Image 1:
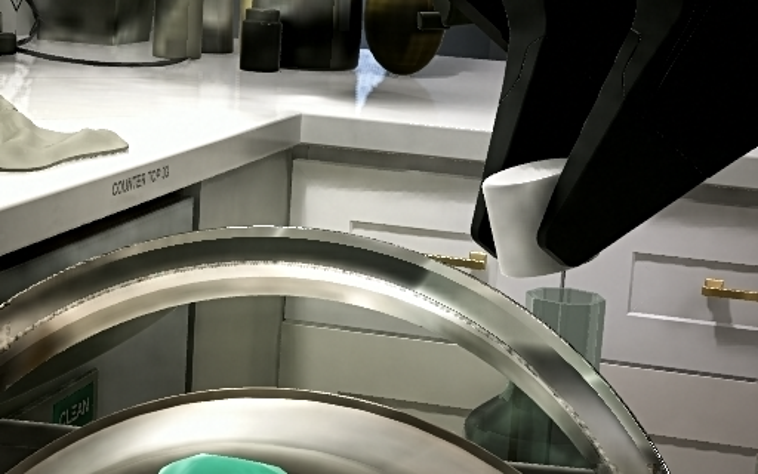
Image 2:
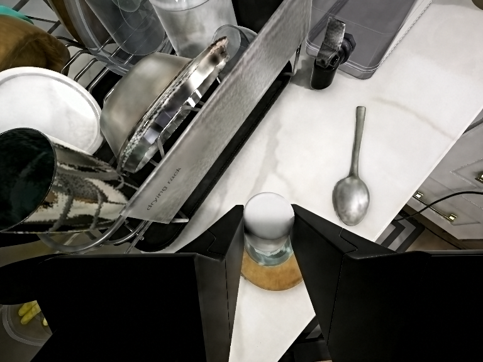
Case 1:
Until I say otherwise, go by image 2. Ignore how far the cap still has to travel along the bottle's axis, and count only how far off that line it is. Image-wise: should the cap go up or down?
Down
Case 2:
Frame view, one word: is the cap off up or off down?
up
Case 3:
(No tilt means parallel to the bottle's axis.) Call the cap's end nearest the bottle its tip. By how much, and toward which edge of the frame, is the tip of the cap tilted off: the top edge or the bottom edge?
16° toward the bottom edge
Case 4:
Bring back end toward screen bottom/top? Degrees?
Toward screen bottom, 16°
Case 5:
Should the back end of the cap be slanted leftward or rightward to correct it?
It should be slanted leftward.
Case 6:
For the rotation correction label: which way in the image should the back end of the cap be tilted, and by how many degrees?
Left, 7°
